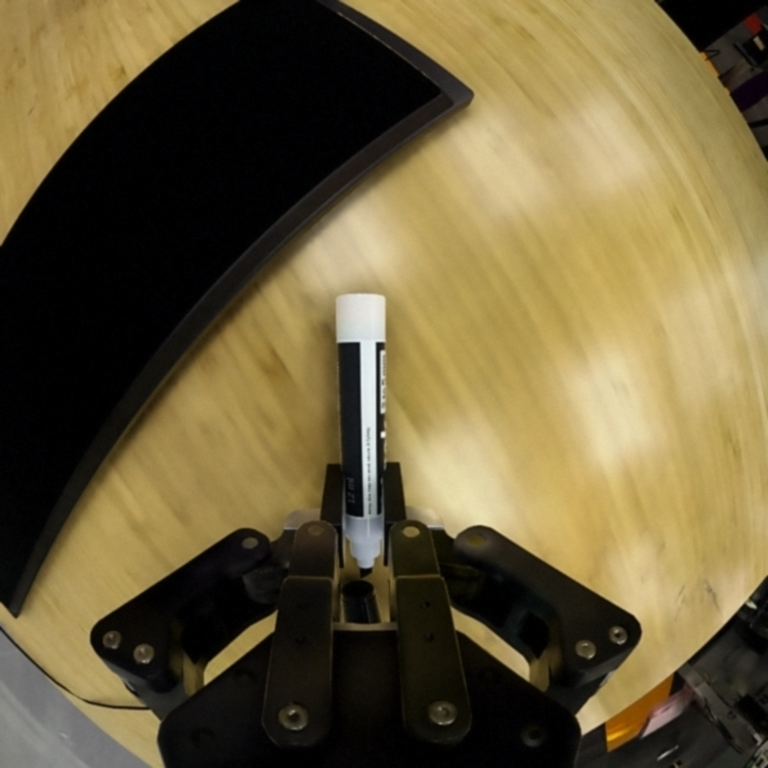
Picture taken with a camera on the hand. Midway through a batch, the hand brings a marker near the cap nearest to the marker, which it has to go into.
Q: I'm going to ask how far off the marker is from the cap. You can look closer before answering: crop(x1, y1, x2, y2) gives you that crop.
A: crop(330, 510, 480, 660)
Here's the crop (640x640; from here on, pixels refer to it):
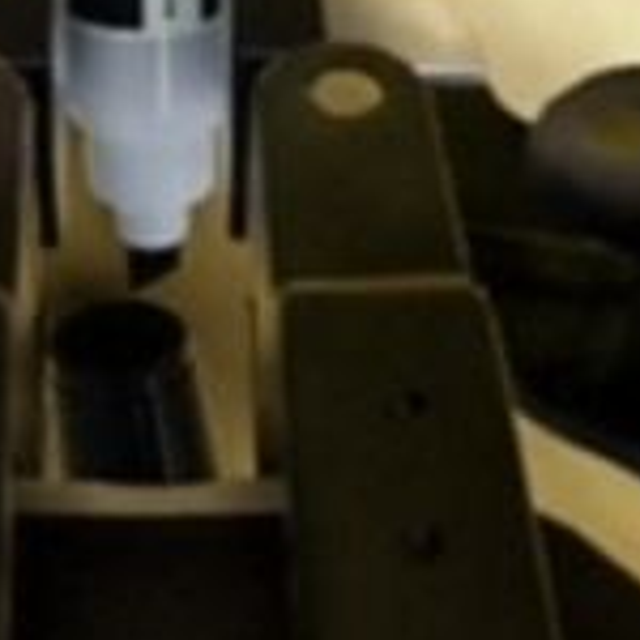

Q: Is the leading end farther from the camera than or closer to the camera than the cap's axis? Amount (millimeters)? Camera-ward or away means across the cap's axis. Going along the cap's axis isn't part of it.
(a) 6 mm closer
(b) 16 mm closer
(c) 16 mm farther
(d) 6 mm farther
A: a

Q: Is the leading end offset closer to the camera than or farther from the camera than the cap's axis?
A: Closer

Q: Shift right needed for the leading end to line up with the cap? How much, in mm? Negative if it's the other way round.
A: -4

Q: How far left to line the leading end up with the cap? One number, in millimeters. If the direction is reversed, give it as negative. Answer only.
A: 4

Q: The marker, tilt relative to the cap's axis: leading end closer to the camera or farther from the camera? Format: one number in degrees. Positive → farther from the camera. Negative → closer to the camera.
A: 0

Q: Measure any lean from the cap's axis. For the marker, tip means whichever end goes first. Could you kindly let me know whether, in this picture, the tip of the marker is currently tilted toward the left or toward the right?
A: The tip is tilted toward the left.

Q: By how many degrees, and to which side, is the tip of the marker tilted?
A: 5° to the left
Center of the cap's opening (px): [116, 337]
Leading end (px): [146, 287]
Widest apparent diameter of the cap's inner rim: 124 px
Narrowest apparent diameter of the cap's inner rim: 70 px
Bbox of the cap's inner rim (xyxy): [55, 302, 177, 373]
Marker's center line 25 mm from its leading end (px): [138, 69]
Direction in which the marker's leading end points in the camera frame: [0.01, 1.00, 0.09]
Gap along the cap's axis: 10 mm
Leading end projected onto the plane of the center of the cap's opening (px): [157, 363]
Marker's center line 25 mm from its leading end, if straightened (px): [115, 72]
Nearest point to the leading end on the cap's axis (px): [104, 261]
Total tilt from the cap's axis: 5°
